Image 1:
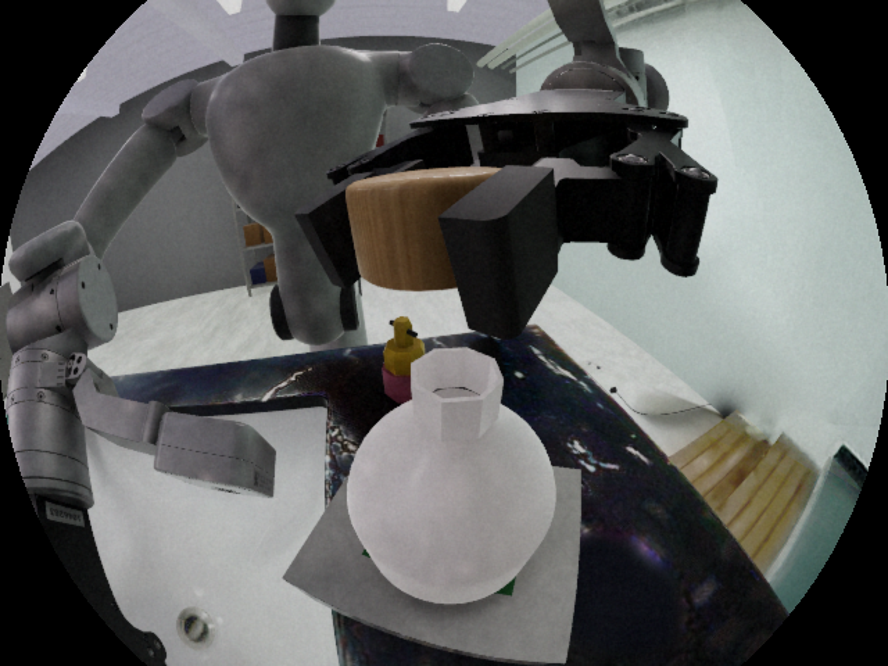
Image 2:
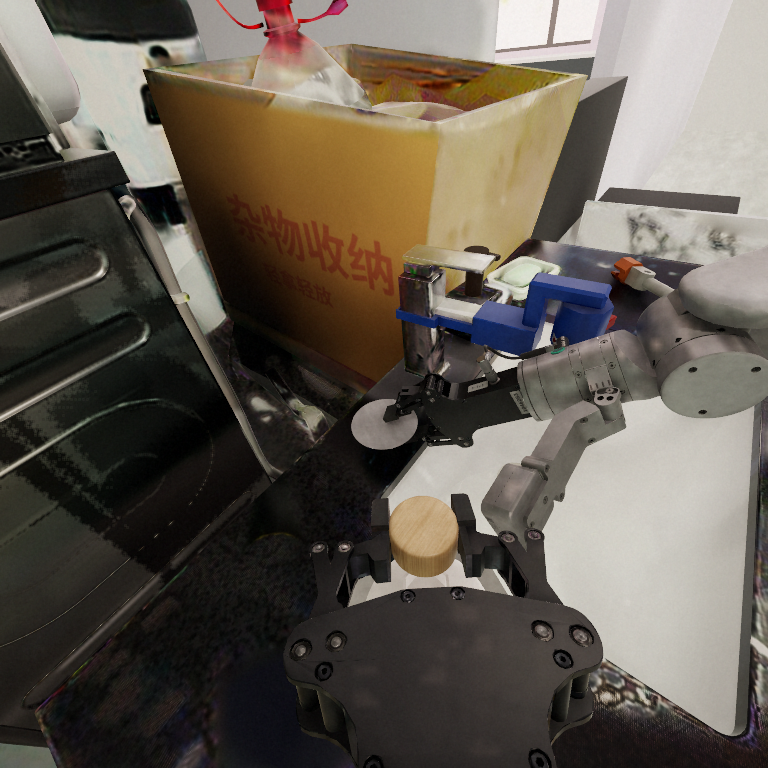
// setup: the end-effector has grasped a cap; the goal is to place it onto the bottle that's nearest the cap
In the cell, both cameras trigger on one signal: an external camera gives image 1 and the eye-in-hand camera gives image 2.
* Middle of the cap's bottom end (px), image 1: (436, 258)
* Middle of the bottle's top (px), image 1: (455, 371)
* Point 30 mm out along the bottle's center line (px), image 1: (458, 254)
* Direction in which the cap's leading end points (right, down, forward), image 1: [0.07, 0.83, 0.55]
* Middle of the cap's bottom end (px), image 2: (423, 544)
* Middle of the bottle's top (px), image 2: (426, 585)
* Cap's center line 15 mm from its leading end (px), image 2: (423, 525)
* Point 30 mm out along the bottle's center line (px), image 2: (424, 560)
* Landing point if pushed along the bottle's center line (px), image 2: (425, 570)
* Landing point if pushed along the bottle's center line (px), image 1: (437, 385)
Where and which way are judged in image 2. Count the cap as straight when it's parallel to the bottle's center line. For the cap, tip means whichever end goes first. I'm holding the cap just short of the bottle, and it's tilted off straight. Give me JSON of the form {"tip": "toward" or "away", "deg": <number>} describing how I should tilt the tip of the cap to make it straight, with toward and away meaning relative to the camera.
{"tip": "away", "deg": 6.1}
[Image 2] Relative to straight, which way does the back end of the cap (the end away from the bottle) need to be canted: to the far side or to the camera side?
Camera side
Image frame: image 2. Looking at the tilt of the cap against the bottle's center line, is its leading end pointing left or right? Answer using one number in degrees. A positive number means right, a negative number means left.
-0.6
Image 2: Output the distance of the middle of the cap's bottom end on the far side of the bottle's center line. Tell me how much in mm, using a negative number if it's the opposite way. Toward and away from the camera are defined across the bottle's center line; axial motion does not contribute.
7.0
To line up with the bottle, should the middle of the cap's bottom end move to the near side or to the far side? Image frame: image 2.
Near side
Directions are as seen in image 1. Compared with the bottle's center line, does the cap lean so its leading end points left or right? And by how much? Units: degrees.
Right, 4.3 degrees
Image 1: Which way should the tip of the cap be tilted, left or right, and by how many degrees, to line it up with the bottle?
Left, 4.3 degrees
